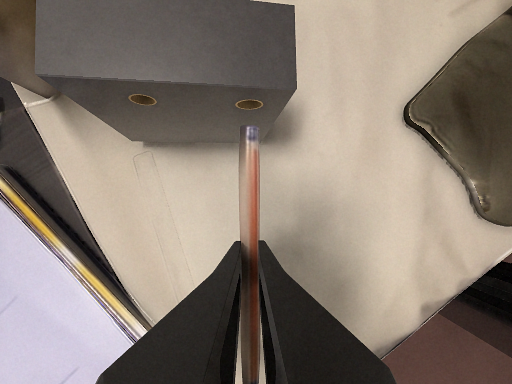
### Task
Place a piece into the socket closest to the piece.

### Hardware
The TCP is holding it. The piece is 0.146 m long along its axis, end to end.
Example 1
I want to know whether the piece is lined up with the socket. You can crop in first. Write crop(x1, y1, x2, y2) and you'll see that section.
crop(180, 80, 320, 220)
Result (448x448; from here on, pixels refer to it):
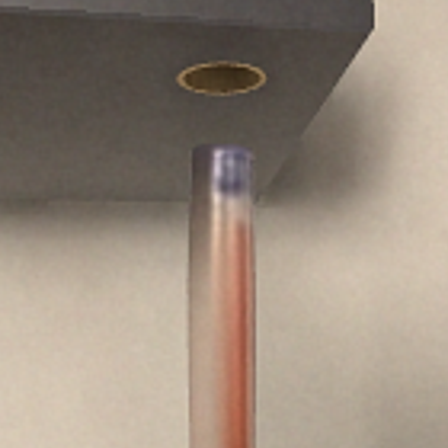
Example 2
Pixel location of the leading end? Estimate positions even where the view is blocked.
(222, 149)
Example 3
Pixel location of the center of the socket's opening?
(222, 79)
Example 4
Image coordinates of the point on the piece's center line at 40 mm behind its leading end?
(223, 415)
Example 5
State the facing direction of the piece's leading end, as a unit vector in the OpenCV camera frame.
[0.00, -1.00, -0.05]
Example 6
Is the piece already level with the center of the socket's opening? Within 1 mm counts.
no
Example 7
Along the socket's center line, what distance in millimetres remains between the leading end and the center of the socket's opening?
10.5 mm
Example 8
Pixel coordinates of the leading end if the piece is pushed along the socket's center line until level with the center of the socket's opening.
(220, 80)
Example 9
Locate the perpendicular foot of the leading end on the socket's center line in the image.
(223, 148)
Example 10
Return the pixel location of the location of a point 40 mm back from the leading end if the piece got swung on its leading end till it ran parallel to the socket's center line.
(227, 417)
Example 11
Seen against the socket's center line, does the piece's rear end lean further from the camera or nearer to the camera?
further
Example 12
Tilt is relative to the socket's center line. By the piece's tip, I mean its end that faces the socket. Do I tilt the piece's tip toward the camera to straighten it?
No.
